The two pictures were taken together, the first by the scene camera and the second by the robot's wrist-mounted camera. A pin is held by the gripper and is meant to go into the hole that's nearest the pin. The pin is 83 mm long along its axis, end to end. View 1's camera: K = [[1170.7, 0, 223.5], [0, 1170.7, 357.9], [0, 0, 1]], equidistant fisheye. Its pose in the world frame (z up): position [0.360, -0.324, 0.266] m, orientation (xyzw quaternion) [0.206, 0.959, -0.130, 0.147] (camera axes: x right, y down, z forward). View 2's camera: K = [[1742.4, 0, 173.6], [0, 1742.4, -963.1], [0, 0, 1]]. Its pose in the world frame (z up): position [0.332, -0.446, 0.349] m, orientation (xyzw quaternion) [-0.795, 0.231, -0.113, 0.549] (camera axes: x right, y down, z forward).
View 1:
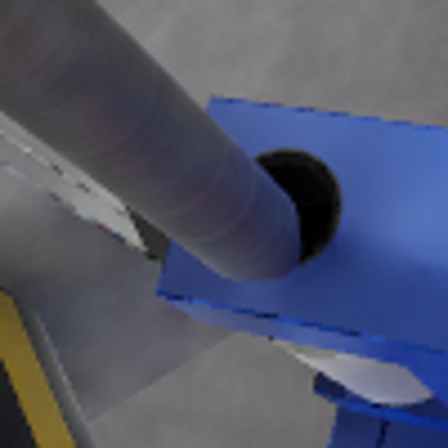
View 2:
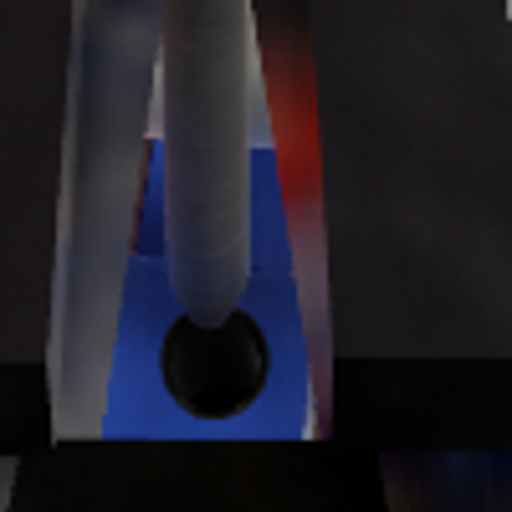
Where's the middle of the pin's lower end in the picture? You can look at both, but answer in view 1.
(274, 253)

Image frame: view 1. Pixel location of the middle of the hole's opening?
(280, 209)

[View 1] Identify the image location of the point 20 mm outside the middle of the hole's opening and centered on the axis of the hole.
(177, 102)

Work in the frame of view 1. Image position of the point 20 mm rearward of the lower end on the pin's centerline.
(149, 143)

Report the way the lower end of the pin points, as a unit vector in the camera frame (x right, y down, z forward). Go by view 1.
[0.38, 0.23, 0.89]

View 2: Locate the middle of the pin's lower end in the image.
(208, 304)

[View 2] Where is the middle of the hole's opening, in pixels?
(214, 359)

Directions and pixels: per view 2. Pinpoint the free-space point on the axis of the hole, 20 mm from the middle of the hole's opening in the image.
(198, 200)

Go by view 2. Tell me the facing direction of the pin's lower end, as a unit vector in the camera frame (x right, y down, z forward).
[0.02, 0.91, 0.41]

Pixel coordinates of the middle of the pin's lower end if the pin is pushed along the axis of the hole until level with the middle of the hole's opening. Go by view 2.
(209, 314)

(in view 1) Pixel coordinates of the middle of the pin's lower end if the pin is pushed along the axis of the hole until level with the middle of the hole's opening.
(279, 258)

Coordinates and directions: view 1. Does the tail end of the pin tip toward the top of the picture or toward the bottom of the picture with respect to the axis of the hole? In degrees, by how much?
2.5° up

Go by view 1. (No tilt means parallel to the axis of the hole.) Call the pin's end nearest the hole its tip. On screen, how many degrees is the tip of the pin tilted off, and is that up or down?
2.5°, down

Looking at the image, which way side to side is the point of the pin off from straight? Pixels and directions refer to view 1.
Right

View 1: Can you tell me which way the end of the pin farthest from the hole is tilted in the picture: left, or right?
Left

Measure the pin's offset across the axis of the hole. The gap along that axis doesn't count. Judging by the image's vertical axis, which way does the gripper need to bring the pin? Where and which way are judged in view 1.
Up

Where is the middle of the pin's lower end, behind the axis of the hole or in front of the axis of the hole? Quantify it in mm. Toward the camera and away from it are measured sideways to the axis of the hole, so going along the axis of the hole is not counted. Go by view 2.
3.7 mm behind

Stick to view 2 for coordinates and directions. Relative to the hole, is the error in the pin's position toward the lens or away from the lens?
Away from the lens
